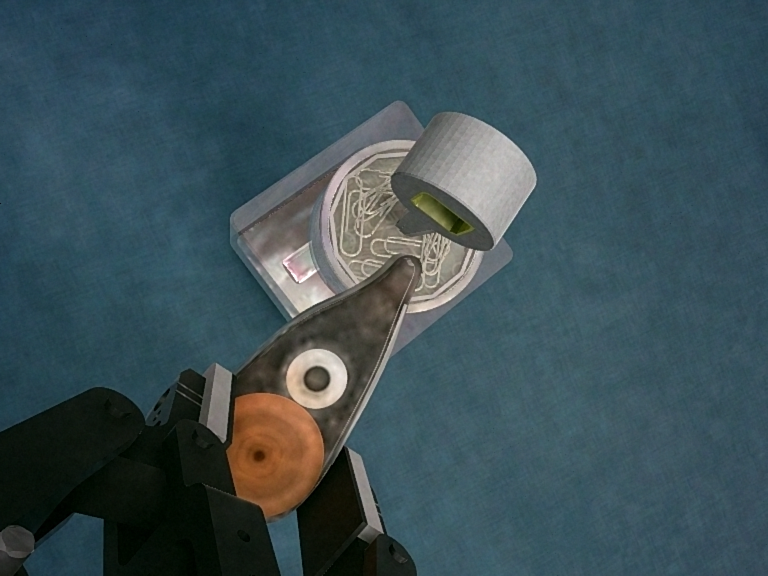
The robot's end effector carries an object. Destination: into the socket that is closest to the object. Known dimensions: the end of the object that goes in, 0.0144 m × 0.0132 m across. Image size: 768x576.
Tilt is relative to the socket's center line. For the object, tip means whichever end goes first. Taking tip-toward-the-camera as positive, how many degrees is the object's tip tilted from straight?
8 degrees
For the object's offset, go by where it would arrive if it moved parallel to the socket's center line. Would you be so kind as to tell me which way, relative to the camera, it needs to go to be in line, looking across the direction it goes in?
Toward the camera
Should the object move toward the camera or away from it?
toward
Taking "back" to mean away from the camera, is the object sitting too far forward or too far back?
too far back
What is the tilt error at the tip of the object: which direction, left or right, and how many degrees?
Right, 4°
